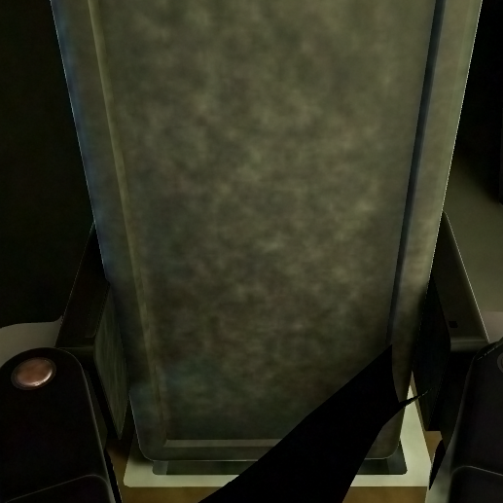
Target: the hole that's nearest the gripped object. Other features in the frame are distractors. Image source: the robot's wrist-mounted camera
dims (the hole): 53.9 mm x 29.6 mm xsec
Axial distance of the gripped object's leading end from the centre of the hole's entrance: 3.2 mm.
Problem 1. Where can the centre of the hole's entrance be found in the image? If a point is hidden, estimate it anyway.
(279, 424)
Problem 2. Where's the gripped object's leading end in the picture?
(269, 415)
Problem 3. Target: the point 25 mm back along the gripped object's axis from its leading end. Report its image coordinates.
(269, 325)
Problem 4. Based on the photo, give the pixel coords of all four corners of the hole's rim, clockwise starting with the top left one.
(168, 380), (387, 381), (408, 474), (150, 475)
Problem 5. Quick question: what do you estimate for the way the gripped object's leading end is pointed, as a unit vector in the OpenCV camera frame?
[-0.02, 0.78, 0.63]
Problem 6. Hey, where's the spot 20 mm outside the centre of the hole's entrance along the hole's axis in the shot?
(281, 356)
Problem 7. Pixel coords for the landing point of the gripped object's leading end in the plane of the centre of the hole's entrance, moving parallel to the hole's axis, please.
(269, 425)
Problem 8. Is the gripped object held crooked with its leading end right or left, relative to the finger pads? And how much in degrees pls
0.7° left
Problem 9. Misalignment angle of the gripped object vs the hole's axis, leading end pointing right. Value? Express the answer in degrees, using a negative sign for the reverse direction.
+0.7
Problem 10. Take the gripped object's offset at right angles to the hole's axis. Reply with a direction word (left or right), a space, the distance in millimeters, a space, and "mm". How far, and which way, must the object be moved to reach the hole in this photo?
right 2.3 mm
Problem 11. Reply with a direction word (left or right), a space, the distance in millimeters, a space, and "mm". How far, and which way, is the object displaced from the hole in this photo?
left 2.3 mm
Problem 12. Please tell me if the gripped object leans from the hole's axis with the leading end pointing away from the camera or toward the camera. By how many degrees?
0.1° toward
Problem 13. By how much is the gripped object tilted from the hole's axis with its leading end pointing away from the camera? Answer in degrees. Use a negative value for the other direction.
-0.1
